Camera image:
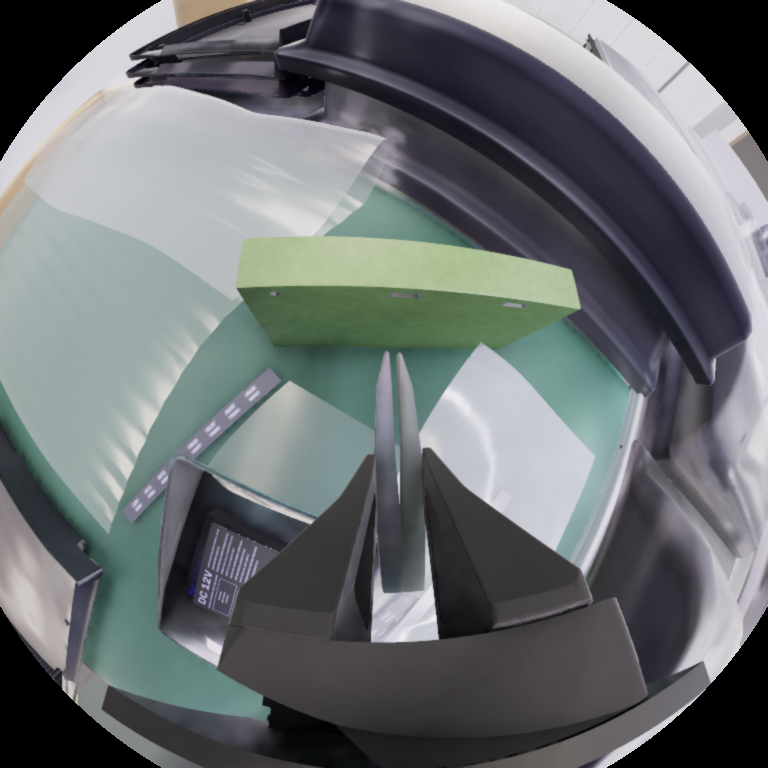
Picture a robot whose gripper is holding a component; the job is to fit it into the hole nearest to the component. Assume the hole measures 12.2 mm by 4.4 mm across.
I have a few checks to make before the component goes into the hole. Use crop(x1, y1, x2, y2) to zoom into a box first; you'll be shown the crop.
crop(270, 260, 490, 480)
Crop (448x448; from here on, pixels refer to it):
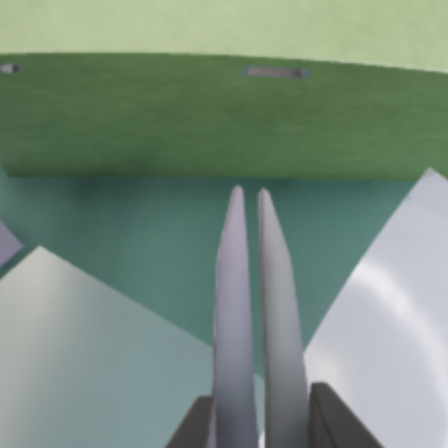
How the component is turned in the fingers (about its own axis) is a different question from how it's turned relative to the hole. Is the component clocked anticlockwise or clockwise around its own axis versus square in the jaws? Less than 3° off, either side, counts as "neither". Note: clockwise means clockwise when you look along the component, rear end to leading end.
clockwise
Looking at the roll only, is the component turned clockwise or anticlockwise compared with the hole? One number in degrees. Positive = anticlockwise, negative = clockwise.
-1
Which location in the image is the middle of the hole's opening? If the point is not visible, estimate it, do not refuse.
(276, 72)
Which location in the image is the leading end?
(249, 185)
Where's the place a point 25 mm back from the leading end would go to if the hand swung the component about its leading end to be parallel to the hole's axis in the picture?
(254, 309)
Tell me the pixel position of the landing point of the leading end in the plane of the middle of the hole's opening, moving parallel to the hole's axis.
(244, 73)
